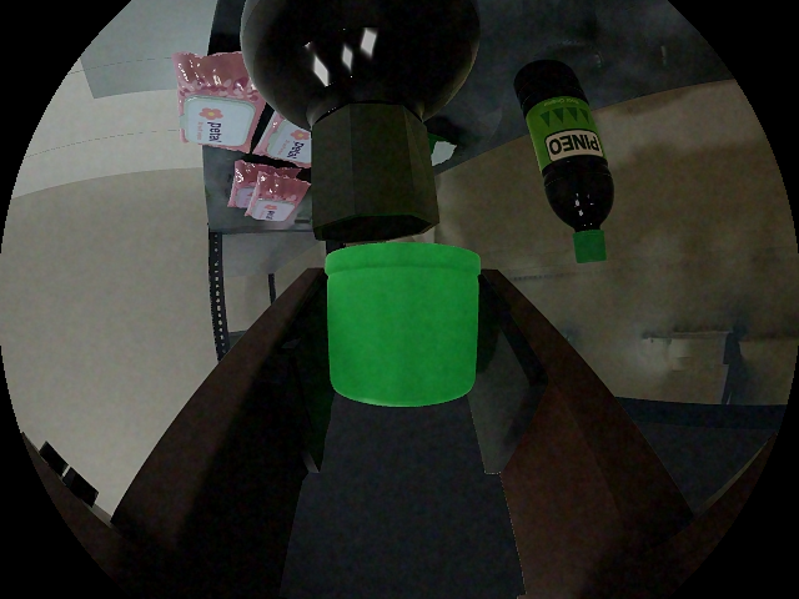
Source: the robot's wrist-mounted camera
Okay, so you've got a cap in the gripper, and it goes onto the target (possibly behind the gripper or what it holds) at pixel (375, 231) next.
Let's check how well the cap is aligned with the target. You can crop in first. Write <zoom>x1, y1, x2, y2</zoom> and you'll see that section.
<zoom>280, 170, 560, 450</zoom>
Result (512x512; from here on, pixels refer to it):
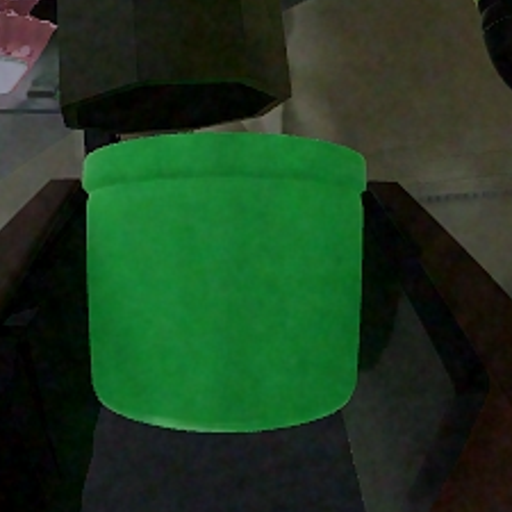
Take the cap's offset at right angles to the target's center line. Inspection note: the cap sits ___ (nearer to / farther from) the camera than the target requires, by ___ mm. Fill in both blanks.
Farther from, 2.2 mm
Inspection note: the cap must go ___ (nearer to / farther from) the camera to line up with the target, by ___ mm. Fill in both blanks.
Nearer to, 2.2 mm
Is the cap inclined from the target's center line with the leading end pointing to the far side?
Yes
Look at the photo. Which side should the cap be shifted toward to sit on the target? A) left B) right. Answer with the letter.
A
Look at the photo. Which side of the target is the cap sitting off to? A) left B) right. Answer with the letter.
B
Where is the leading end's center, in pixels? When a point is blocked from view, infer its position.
(224, 164)
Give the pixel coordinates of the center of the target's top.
(173, 111)
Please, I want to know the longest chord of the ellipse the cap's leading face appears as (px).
282 px
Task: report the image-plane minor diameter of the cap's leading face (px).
52 px
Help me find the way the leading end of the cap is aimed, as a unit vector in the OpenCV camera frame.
[0.00, -1.00, 0.03]
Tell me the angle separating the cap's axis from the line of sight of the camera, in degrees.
80 deg
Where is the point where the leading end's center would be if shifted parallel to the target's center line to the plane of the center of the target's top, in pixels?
(219, 111)
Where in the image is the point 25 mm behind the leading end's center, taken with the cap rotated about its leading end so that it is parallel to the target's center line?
(246, 386)
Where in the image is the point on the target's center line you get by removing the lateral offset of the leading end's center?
(179, 166)
